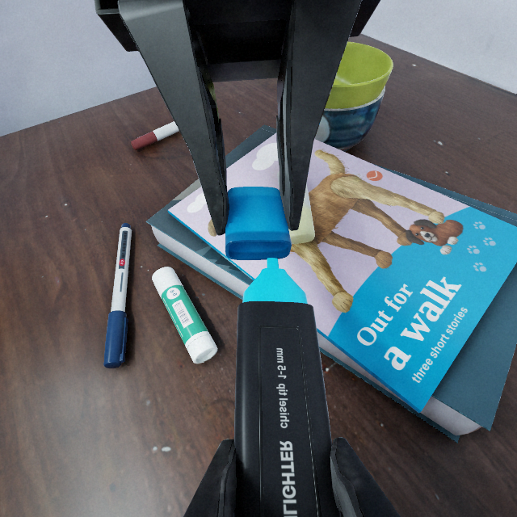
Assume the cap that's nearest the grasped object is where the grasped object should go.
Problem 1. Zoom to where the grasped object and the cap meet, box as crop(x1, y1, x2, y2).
crop(170, 170, 340, 340)
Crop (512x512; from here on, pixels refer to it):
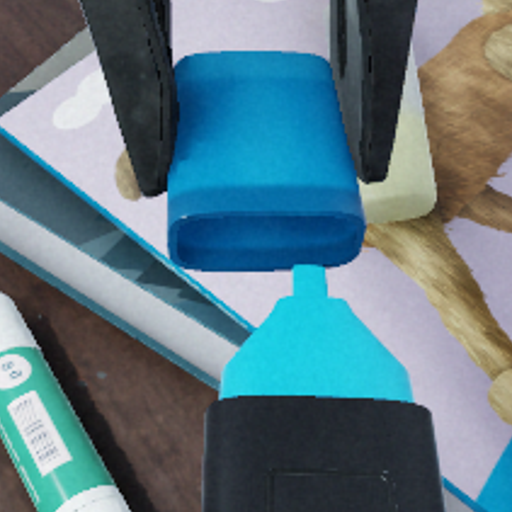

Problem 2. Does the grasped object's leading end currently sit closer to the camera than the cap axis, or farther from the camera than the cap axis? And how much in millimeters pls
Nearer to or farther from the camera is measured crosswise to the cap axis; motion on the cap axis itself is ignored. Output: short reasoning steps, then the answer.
Leading end at (308, 266), cap at (266, 242)
Gap along the axis ≈ 1.9 mm
Pushed straight in, it lands at (307, 255)
Its miss has a component of 17.5 px farther from the camera
Scale that way ≈ 4.36 px/mm
Offset = 17.5 / 4.36 = 4.0 mm
Answer: farther, 4.0 mm

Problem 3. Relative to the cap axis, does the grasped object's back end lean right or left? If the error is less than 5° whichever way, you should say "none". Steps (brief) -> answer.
Leading end at (308, 266)
30 mm back along its center line: (318, 461)
If it were straight, that would be at (333, 470)
The difference has a component of 13.7 px left
At about 8.5 px/mm, that's 13.7 / 8.5 = 1.6 mm
Its back end leans asin(1.6 / 30) = 3° that way, so its leading end points right
Answer: none

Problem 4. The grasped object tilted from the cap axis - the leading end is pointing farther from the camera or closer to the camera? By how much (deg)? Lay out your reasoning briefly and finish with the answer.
Leading end at (308, 266)
30 mm back along its center line: (318, 461)
If it were straight, that would be at (333, 470)
The difference has a component of 9.2 px closer to the camera
At about 3.46 px/mm, that's 9.2 / 3.46 = 2.7 mm
Its back end leans asin(2.7 / 30) = 5° that way, so its leading end points farther from the camera
Answer: farther, 5°
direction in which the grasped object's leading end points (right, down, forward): [-0.01, -0.76, 0.65]
